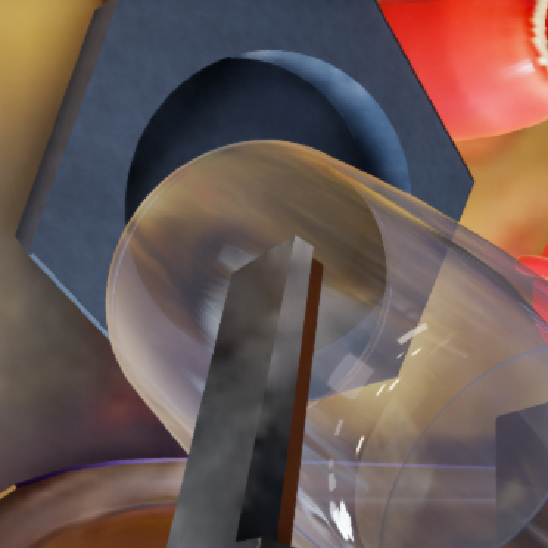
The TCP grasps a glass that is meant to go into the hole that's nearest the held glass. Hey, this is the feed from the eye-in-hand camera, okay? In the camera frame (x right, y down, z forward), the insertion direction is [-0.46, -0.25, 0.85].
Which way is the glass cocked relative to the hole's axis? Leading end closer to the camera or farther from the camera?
Closer

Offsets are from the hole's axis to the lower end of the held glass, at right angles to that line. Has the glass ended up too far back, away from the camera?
No

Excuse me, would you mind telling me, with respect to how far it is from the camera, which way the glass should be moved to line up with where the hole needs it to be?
Farther from the camera

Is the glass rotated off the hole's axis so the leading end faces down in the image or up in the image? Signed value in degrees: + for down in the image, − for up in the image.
-5

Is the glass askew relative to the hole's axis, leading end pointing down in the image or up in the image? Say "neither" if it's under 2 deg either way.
Up

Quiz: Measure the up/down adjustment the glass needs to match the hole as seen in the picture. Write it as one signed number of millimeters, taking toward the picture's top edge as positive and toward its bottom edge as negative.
+21.7 mm
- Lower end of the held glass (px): x=259, y=295
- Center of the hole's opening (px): x=280, y=213
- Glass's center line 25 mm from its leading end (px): x=300, y=327
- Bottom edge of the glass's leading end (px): x=203, y=428
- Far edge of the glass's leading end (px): x=375, y=334
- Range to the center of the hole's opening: 21.0 cm
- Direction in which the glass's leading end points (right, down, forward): [-0.48, -0.36, 0.80]
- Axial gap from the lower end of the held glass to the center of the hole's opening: 7.9 mm
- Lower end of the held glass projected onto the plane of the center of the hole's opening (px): x=249, y=289
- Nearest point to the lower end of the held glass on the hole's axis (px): x=292, y=216
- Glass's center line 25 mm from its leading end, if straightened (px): x=298, y=315
